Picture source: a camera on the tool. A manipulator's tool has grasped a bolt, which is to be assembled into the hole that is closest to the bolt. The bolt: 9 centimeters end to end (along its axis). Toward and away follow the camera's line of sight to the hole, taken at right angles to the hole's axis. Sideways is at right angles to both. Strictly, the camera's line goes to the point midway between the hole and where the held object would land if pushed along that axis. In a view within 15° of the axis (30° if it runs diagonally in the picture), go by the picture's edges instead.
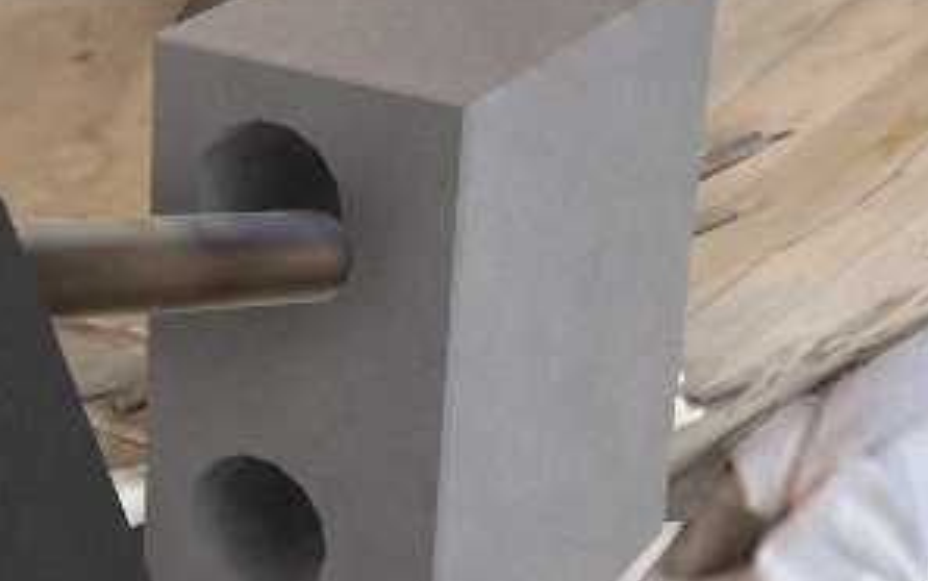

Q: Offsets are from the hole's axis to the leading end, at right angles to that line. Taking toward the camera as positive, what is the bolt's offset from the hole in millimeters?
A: 3 mm
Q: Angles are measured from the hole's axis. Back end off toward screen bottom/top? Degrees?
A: Toward screen top, 17.8°
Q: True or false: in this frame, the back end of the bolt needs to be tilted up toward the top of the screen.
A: False
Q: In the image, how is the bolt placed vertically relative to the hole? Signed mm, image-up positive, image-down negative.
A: -5 mm
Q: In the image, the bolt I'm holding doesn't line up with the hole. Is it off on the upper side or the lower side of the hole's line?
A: lower
